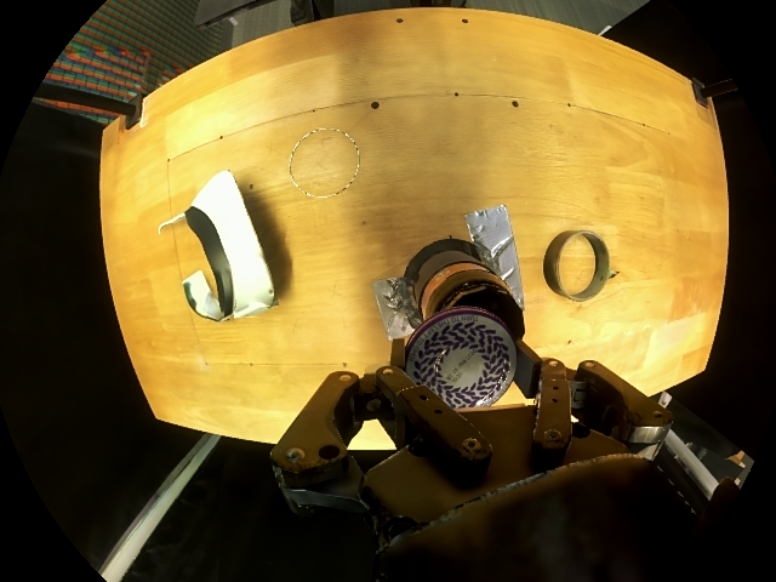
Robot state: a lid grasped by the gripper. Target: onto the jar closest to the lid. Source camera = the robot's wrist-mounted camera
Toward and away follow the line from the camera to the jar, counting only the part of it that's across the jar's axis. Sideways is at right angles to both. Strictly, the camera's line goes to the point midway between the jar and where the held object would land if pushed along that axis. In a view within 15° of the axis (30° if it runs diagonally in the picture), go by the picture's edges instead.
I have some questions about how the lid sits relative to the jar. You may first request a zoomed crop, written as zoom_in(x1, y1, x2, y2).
zoom_in(370, 220, 600, 450)
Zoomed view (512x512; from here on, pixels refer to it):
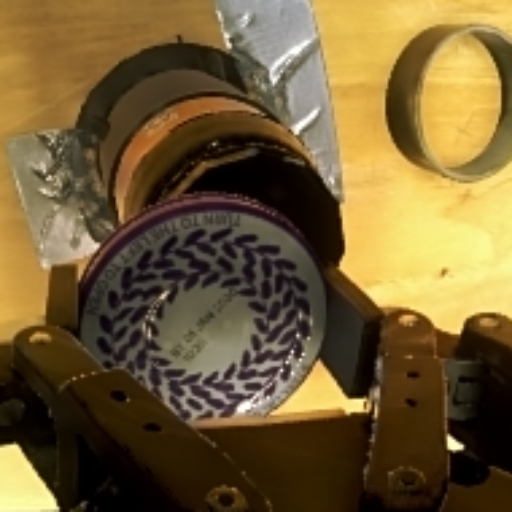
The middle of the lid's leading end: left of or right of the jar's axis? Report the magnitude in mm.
left, 20.2 mm
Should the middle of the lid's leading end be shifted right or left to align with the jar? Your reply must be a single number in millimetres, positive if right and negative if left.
20.2
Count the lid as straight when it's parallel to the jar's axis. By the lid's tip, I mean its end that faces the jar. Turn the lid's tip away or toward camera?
toward
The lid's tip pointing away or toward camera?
away
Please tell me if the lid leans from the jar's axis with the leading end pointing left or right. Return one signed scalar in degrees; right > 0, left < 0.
-1.9
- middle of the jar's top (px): x=252, y=255
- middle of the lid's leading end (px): x=200, y=317
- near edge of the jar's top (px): x=208, y=167
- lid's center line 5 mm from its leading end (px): x=204, y=326
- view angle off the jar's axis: 27.7 degrees
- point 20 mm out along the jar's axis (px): x=271, y=284
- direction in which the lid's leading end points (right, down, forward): [0.06, -0.18, 0.98]
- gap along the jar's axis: 22.6 mm
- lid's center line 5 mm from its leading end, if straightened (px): x=204, y=327
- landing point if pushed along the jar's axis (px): x=187, y=280
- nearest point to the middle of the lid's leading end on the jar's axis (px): x=274, y=288
